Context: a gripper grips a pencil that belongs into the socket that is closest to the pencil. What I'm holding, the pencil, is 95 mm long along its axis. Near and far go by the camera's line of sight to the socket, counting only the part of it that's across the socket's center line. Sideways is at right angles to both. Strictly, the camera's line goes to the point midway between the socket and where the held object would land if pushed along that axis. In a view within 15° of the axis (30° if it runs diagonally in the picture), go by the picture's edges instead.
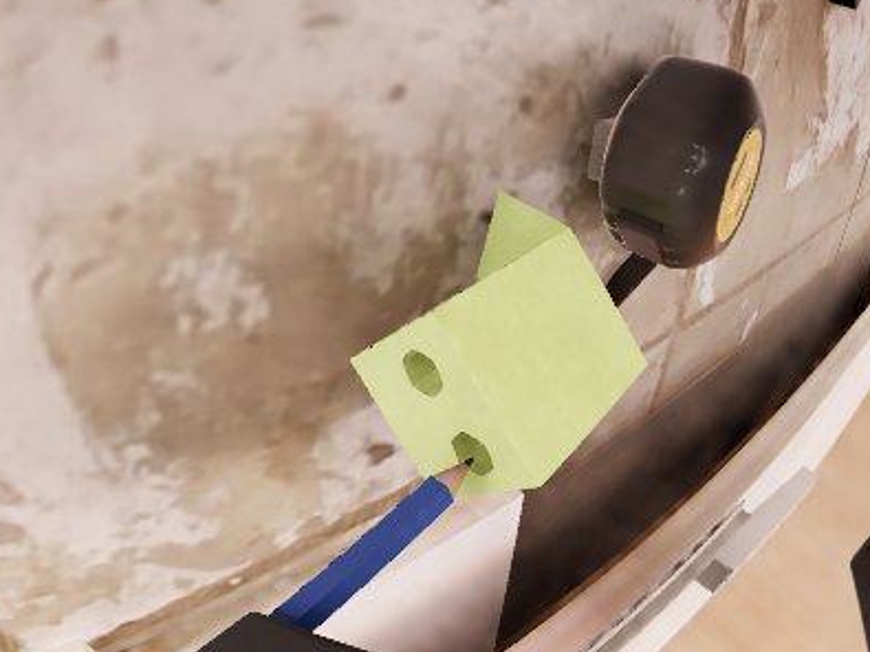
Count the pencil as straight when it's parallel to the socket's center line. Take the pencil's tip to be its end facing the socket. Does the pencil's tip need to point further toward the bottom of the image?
Yes
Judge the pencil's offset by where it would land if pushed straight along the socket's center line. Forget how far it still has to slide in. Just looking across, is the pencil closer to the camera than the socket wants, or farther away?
closer
